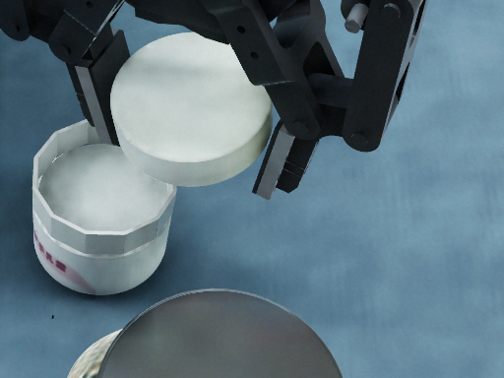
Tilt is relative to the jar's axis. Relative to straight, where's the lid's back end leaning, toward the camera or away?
It's leaning toward the camera.

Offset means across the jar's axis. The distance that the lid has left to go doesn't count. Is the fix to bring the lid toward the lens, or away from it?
Toward the lens, 8.7 mm.

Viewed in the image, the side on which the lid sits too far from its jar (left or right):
Right

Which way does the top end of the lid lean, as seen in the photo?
Left

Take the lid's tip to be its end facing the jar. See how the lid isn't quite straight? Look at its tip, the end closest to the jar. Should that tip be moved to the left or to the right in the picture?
Left
